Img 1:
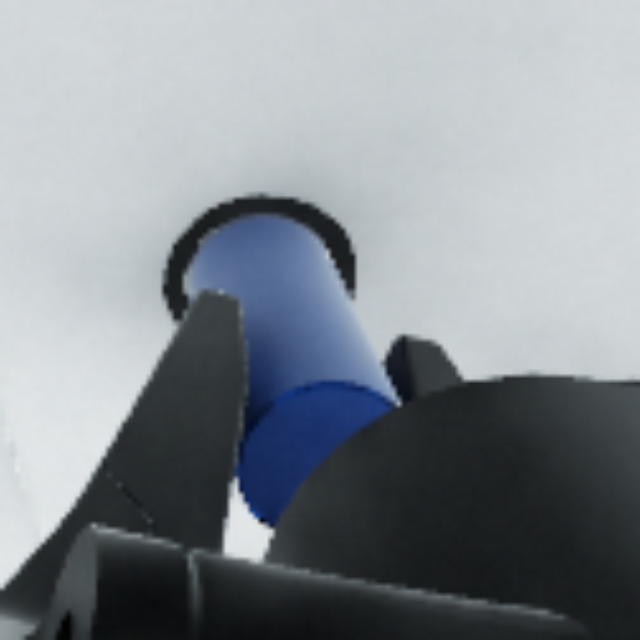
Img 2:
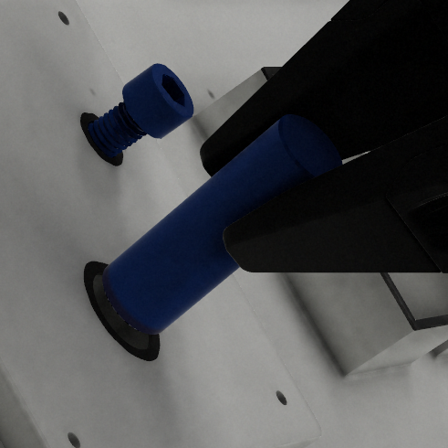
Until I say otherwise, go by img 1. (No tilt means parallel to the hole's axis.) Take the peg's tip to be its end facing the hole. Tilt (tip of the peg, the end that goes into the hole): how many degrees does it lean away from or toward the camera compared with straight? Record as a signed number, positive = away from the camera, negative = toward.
8°
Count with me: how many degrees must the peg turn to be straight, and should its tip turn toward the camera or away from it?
8 degrees, toward the camera.
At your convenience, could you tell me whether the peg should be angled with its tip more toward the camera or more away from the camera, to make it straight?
Toward
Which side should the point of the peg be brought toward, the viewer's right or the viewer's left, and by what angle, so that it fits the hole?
The viewer's right, 3°
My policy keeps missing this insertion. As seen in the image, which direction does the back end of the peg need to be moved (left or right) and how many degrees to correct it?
Left, 3 degrees
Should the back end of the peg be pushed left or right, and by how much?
Left, 3°
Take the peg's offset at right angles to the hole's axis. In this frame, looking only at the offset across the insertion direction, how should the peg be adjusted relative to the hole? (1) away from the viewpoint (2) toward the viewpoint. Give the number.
1
